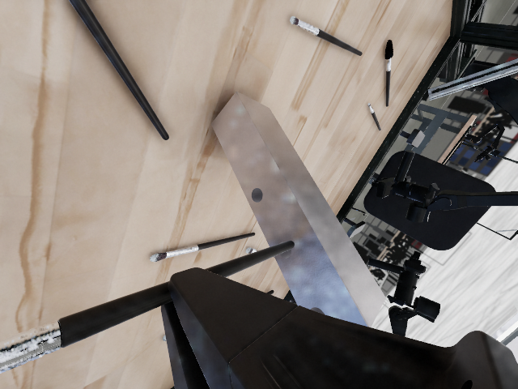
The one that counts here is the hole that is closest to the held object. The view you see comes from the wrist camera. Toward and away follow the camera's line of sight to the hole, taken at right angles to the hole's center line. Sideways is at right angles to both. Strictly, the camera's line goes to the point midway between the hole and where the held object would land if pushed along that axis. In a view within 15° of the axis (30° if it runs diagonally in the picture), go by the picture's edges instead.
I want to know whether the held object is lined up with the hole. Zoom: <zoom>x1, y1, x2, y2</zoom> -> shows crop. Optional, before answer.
<zoom>230, 200, 330, 300</zoom>
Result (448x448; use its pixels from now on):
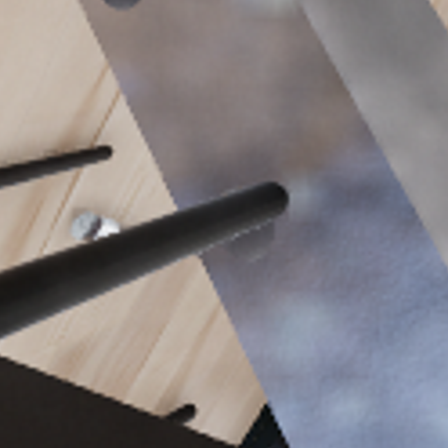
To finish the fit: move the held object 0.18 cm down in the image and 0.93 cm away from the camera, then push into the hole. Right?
Yes. It's already straight, so go ahead.
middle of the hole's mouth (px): [242, 224]
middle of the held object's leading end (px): [279, 196]
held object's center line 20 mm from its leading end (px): [194, 229]
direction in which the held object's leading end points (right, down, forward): [0.62, -0.02, 0.78]
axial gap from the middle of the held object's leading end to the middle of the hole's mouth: 0.30 cm
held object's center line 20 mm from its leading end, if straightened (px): [193, 226]
